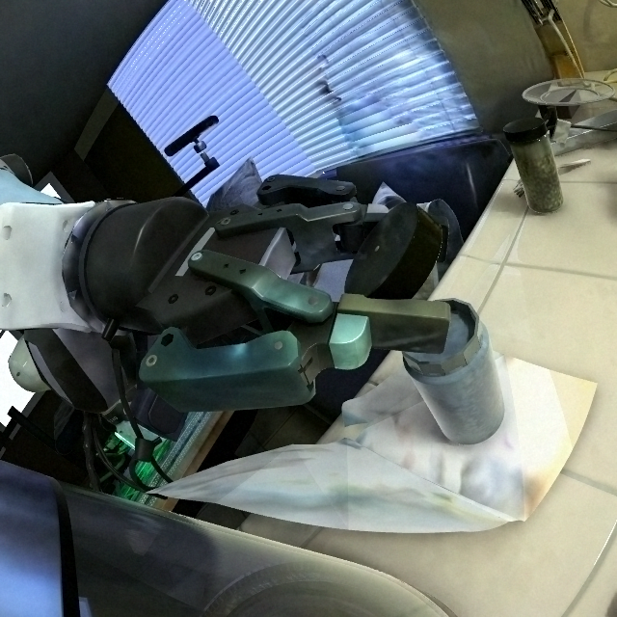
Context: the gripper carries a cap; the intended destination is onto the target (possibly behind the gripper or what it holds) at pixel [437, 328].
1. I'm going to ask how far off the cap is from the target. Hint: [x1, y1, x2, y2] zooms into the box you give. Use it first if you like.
[290, 190, 520, 420]
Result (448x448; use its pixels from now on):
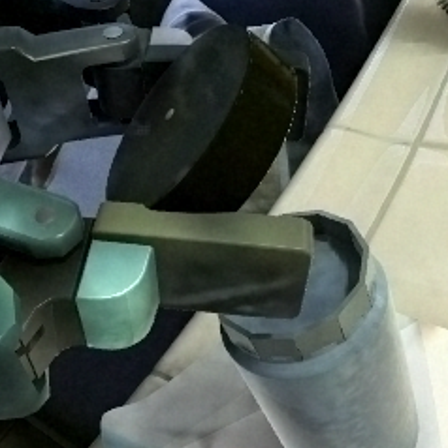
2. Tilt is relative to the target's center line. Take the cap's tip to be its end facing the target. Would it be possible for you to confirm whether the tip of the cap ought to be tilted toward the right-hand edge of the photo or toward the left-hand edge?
It ought to be tilted toward the left-hand edge.
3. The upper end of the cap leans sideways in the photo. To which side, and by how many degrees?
Left, 25.6°
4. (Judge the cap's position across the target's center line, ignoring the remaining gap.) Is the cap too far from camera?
Yes
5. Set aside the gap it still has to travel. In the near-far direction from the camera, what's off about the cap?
It's too far from the camera.
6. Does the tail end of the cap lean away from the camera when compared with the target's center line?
yes
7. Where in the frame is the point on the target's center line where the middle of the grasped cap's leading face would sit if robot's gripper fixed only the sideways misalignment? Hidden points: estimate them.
x=231, y=151
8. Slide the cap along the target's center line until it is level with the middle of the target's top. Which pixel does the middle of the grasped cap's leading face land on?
x=276, y=265
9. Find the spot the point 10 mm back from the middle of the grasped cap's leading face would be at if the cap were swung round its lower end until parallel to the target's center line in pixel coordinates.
x=197, y=109
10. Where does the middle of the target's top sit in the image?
x=287, y=270
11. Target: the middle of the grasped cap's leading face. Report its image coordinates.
x=219, y=149
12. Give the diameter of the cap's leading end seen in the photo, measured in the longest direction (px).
224
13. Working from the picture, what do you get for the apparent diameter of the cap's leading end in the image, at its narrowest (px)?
94
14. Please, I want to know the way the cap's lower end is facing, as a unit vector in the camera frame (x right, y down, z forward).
[0.85, 0.48, 0.24]
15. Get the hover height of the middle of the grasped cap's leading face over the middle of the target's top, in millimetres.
35
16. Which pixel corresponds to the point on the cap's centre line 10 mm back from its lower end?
x=179, y=121
